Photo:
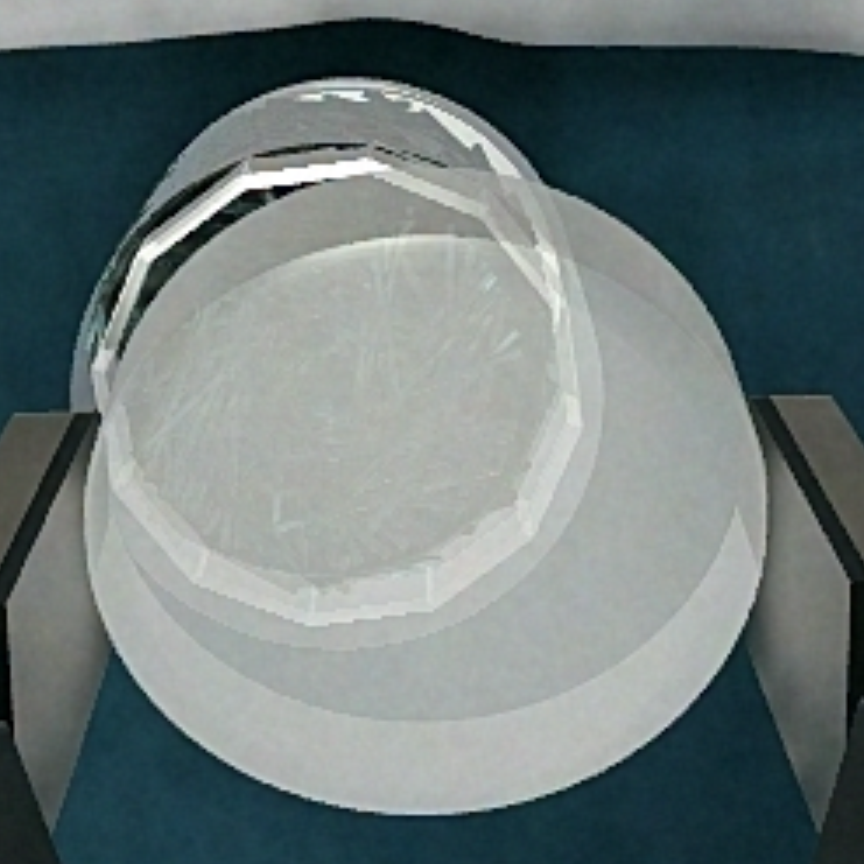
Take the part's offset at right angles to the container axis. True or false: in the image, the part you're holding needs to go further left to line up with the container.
True
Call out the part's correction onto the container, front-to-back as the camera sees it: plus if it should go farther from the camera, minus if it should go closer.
+3.5 mm
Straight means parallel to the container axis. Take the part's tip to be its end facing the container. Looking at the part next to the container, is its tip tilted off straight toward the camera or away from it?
Its tip is tilted off toward the camera.
